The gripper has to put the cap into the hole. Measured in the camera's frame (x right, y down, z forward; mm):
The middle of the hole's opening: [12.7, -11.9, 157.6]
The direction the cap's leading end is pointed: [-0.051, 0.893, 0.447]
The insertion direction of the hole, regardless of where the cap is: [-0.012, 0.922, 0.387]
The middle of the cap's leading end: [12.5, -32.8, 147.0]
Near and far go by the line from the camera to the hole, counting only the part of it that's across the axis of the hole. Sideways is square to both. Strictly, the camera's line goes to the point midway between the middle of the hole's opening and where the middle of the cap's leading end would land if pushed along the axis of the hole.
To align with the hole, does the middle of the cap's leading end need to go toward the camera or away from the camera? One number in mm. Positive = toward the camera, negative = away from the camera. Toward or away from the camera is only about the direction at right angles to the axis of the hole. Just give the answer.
-2

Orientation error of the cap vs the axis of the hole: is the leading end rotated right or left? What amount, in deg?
3 deg left

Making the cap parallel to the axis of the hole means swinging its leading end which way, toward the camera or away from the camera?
Toward
